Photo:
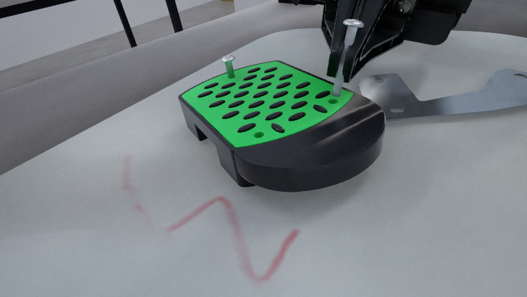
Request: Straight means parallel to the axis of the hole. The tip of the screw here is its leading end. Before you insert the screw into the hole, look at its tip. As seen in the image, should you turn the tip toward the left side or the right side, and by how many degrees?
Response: The right side, 14 degrees

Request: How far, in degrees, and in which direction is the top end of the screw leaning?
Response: 14° to the right

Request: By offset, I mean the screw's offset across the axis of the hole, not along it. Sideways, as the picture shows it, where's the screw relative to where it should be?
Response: Too far right

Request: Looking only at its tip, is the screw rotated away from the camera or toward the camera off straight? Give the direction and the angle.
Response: Toward the camera, 5°

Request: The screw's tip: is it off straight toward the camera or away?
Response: Toward, by 5°.
